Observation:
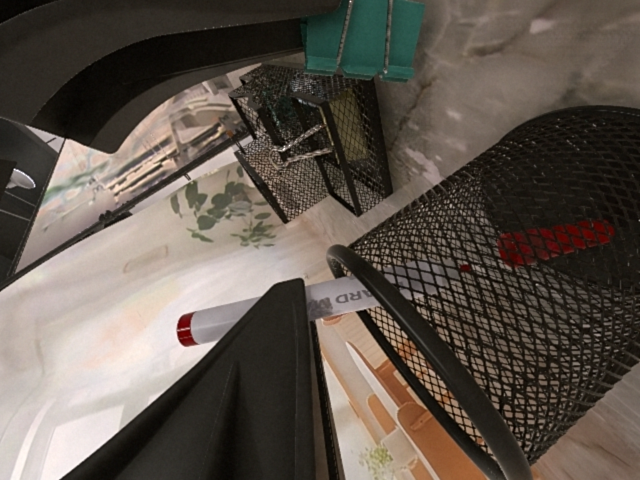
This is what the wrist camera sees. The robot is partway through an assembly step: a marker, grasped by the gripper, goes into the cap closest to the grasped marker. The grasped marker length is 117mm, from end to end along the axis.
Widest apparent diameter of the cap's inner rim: 33 px
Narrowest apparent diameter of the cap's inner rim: 16 px
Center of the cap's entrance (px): [507, 251]
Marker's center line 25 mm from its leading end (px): [409, 280]
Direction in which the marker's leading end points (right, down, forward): [0.97, -0.23, -0.03]
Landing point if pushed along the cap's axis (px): [515, 257]
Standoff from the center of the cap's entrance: 15.8 mm
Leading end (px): [472, 266]
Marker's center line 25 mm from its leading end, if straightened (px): [407, 280]
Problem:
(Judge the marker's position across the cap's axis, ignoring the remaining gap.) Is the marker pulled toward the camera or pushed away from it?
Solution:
pulled
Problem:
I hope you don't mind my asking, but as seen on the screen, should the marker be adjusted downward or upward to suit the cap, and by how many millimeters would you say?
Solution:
Upward, 2.8 mm
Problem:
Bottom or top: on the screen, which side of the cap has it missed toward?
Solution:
bottom
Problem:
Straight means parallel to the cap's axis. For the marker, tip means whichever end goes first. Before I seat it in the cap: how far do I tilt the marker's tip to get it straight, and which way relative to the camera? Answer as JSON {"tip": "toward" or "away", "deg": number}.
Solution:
{"tip": "toward", "deg": 7.1}
